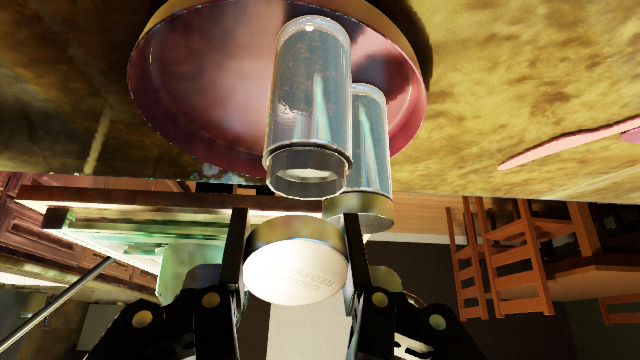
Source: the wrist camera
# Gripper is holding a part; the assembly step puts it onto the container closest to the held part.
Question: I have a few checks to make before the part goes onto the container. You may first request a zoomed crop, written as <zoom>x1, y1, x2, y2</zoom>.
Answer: <zoom>230, 160, 410, 340</zoom>
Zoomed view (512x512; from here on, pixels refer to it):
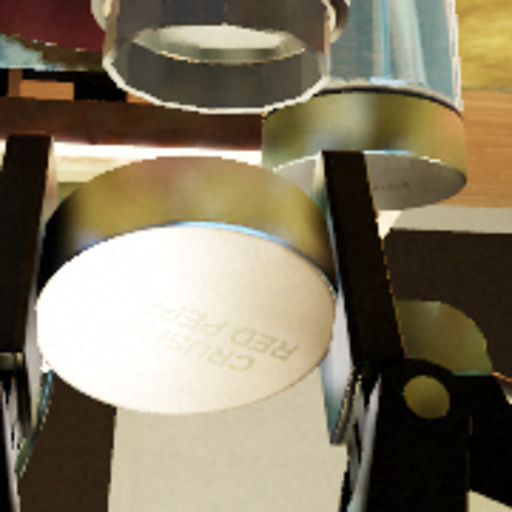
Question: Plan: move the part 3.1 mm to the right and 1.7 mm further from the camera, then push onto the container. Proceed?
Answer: Not yet. Tilt the part's back end 3° to the left and 28° further from the camera, pivoting on its leading end. Then make that move, and push it straight on.
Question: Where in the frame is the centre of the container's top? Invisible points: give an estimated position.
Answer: (217, 71)
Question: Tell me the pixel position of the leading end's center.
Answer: (187, 259)
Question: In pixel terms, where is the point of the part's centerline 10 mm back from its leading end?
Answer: (187, 314)
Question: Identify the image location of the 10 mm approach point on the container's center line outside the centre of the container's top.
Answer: (214, 129)
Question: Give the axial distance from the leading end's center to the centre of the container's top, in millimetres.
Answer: 31.4
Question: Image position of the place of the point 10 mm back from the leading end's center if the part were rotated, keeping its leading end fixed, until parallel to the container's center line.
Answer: (183, 328)
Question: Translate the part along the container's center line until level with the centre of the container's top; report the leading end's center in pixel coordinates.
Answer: (199, 66)
